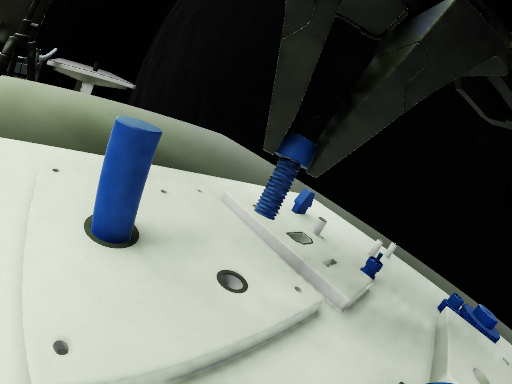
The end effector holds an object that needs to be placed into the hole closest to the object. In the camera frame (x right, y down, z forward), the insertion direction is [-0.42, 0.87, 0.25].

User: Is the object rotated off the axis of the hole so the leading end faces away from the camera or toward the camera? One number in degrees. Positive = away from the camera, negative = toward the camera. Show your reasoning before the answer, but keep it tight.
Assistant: If it were straight, the object would be seen about 71° from end-on
It's seen about 82° from end-on
Its upper end leans 82 - 71 = 11° away from the camera, so its leading end points toward the camera
Answer: -11
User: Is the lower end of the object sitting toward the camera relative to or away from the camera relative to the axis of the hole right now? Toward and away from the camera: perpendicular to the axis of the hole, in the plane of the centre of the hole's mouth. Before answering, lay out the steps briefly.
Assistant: Leading end at (263, 214), hole at (232, 281)
Gap along the axis ≈ 28.0 mm
Pushed straight in, it lands at (231, 275)
Its miss has a component of 4.6 px away from the camera
Scale that way ≈ 1.5 px/mm
Offset = 4.6 / 1.5 = 3.1 mm
Answer: Away
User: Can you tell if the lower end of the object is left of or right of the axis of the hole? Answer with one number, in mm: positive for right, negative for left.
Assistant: -1.2
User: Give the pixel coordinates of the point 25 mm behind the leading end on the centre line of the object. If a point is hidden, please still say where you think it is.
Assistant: (297, 148)
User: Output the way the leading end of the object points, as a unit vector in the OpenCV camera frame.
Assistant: [-0.45, 0.89, 0.07]
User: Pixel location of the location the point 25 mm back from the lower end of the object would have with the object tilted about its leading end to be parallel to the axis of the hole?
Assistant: (297, 147)
